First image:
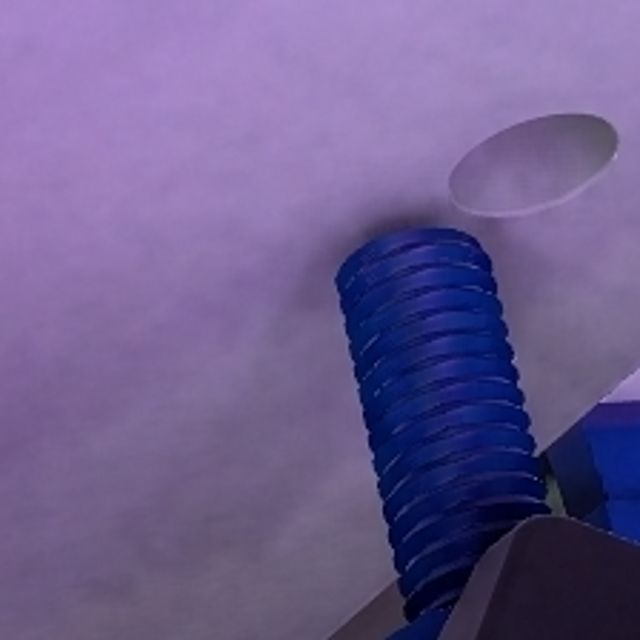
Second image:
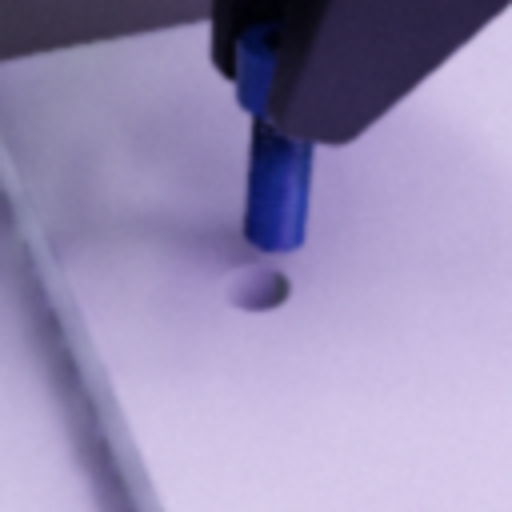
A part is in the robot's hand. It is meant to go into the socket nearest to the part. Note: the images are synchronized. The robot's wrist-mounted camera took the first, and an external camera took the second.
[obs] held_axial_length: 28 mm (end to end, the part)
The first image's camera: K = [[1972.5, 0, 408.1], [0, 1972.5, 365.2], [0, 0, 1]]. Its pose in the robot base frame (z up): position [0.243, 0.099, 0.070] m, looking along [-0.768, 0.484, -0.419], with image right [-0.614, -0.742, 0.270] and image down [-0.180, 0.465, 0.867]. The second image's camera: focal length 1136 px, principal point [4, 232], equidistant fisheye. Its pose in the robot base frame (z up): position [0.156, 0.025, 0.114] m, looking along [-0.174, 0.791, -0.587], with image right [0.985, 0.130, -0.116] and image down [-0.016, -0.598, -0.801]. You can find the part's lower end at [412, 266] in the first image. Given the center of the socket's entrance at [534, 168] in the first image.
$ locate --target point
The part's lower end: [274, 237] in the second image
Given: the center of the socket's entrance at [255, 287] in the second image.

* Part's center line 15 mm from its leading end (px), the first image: [477, 531]
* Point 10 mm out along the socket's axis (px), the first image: [593, 334]
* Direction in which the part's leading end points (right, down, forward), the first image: [-0.21, -0.88, 0.43]
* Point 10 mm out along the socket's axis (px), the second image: [256, 224]
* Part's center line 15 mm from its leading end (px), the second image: [281, 138]
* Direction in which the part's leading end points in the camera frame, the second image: [0.07, 0.83, 0.56]
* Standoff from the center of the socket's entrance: 2.6 mm
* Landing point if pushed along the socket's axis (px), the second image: [273, 252]
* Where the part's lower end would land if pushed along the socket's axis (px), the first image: [398, 224]

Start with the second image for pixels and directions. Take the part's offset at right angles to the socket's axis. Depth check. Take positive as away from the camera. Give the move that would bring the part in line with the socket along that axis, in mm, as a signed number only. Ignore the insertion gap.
-7.3

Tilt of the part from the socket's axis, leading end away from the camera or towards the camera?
Towards

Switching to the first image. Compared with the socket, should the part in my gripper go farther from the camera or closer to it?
It should go closer to the camera.

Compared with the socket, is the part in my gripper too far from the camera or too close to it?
It's too far from the camera.
